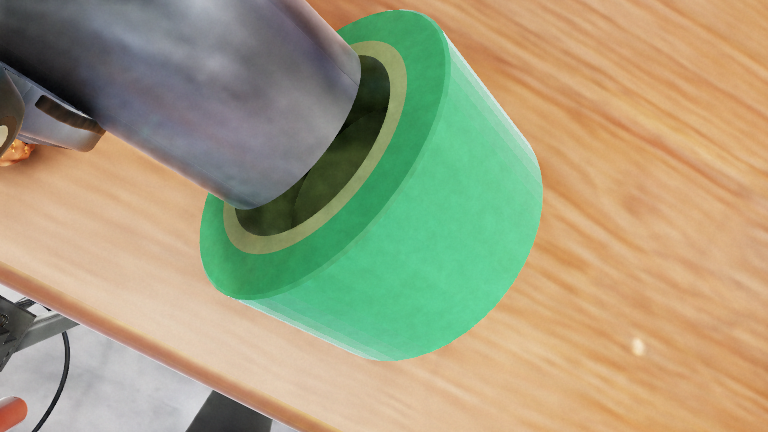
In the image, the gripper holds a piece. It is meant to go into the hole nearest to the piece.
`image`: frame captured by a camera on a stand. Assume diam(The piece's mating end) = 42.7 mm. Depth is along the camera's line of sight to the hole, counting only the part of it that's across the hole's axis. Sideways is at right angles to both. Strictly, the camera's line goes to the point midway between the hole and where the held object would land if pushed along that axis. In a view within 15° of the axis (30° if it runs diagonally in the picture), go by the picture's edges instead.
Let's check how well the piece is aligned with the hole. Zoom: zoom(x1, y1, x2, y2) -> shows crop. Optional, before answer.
zoom(130, 0, 490, 360)
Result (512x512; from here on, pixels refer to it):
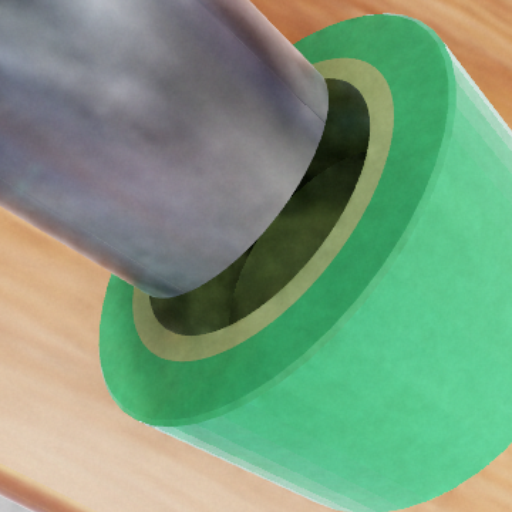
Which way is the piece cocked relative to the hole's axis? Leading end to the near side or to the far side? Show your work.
Leading end at [224, 177]
30 mm back along its center line: [49, 38]
If it were straight, that would be at [50, 38]
The difference has a component of 1.3 px to the far side
At about 1.46 px/mm, that's 1.3 / 1.46 = 0.9 mm
Its tail end leans asin(0.9 / 30) = 2° that way, so its leading end points to the near side
Answer: near side
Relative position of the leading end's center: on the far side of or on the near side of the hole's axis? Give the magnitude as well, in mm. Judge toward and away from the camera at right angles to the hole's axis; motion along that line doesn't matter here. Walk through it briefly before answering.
Leading end at [224, 177], hole at [249, 200]
Gap along the axis ≈ 4.4 mm
Pushed straight in, it lands at [244, 193]
Its miss has a component of 8.0 px to the far side
Scale that way ≈ 2.95 px/mm
Offset = 8.0 / 2.95 = 2.7 mm
Answer: far side, 2.7 mm
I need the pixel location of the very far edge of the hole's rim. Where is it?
[202, 162]
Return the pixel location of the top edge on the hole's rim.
[343, 80]
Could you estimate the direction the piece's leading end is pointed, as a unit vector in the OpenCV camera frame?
[0.63, 0.48, 0.61]
